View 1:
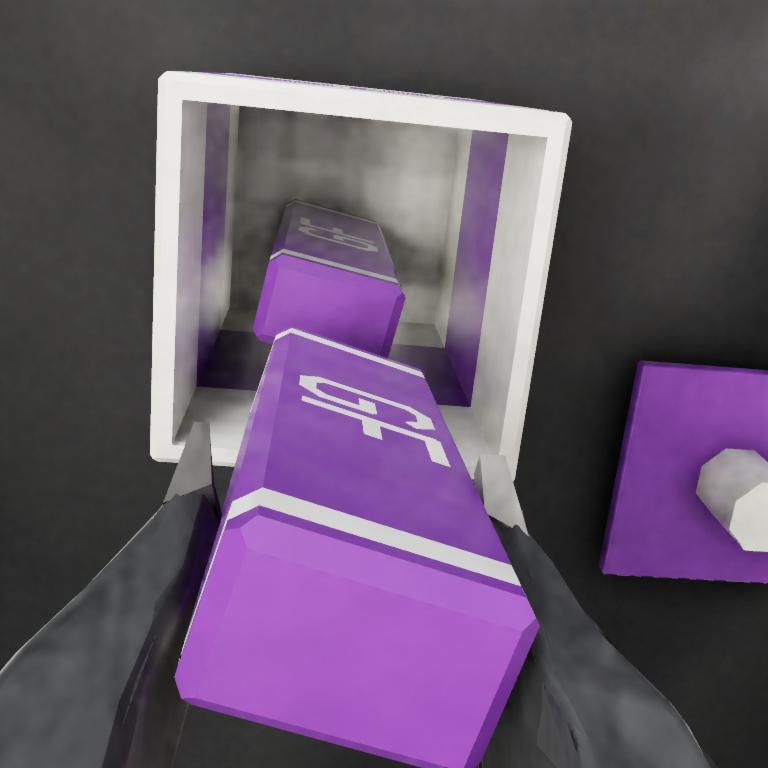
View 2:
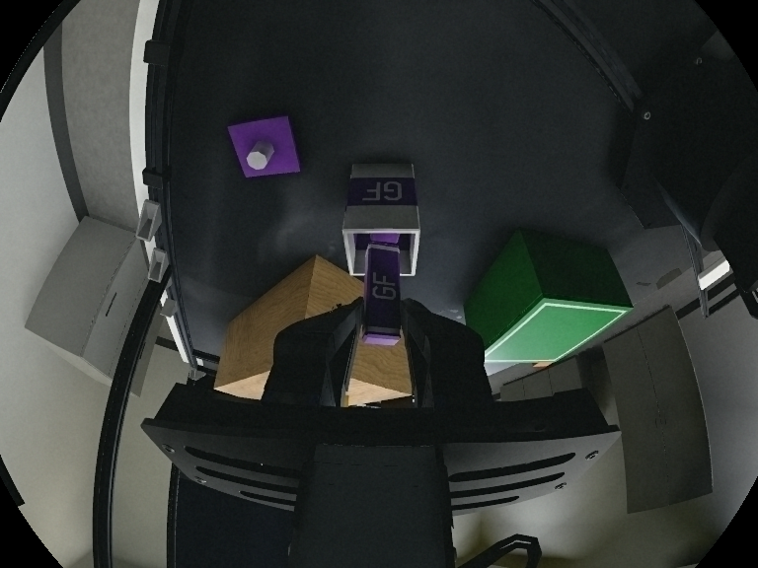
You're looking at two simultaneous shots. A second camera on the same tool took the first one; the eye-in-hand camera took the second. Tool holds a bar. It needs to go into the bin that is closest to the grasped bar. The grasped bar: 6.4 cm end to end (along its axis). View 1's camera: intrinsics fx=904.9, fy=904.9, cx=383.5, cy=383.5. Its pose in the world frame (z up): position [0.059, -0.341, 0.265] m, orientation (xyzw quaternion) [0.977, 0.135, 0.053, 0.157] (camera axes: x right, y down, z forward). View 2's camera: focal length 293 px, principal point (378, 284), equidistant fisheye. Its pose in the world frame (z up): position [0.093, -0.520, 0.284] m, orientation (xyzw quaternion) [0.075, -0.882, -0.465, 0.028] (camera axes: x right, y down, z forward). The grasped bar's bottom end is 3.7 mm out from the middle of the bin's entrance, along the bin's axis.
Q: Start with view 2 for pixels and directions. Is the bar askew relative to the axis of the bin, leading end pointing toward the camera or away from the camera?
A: Toward
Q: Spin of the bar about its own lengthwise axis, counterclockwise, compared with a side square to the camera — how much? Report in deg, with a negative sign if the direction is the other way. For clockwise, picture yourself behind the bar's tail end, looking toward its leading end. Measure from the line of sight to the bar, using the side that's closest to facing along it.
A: -13
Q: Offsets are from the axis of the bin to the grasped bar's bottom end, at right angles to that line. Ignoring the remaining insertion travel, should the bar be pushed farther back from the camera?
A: Yes.
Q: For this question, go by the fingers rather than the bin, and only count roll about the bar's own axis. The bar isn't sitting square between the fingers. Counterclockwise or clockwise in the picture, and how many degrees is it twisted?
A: Clockwise, 14°
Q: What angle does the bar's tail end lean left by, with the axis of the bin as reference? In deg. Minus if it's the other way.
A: 0
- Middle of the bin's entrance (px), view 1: (351, 297)
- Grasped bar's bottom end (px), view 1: (339, 392)
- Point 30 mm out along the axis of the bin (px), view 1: (360, 369)
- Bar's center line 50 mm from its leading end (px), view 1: (351, 562)
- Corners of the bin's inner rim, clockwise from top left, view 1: (181, 98), (548, 136), (497, 468), (171, 445)
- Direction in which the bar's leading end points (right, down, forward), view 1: [-0.07, -0.24, 0.97]
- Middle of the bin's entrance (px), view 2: (381, 255)
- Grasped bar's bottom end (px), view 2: (382, 248)
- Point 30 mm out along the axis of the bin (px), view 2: (381, 291)
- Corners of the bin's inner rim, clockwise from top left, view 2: (346, 233), (415, 233), (411, 274), (353, 273)
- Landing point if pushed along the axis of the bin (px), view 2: (382, 243)
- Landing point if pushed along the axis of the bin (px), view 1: (339, 383)
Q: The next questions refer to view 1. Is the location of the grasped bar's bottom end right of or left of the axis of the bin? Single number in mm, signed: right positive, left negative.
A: -2.4
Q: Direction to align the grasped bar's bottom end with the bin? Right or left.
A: Right
